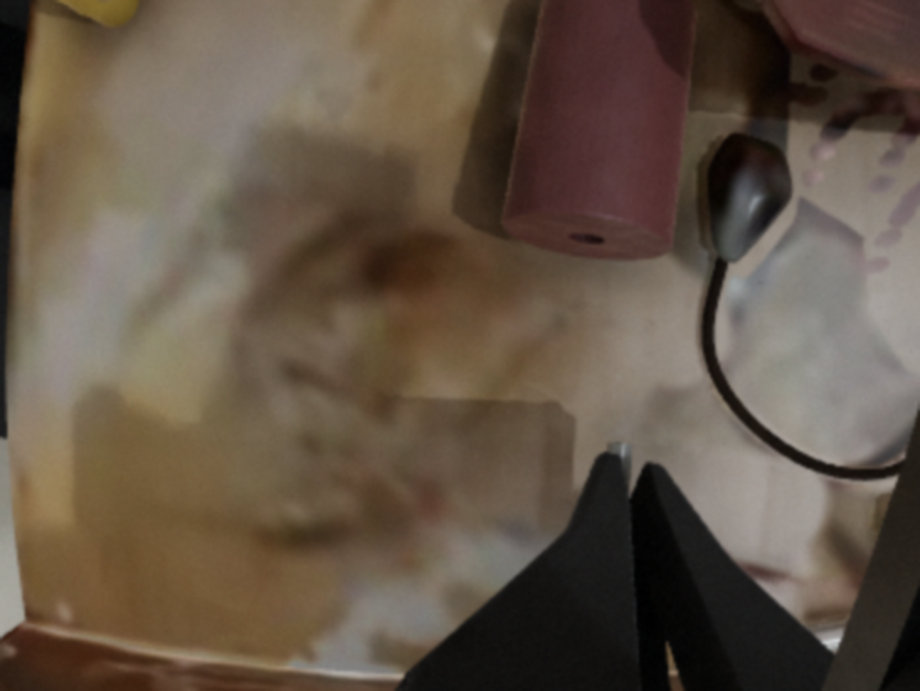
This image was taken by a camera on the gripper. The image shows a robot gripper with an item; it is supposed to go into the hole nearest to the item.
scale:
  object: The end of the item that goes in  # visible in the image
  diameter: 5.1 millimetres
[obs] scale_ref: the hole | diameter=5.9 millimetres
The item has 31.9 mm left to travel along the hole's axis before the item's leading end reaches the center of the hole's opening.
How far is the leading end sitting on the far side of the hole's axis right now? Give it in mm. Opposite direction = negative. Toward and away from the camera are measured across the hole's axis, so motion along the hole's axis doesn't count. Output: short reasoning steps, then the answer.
Leading end at (620, 443), hole at (586, 238)
Gap along the axis ≈ 31.9 mm
Pushed straight in, it lands at (643, 256)
Its miss has a component of 10.4 px farther from the camera
Scale that way ≈ 1.45 px/mm
Offset = 10.4 / 1.45 = 7.2 mm
Final answer: +7.2
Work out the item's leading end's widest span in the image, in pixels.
26 px
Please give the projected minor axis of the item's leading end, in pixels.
1 px
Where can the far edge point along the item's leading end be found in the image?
(619, 442)
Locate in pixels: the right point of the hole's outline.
(604, 241)
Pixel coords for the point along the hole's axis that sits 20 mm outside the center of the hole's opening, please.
(569, 359)
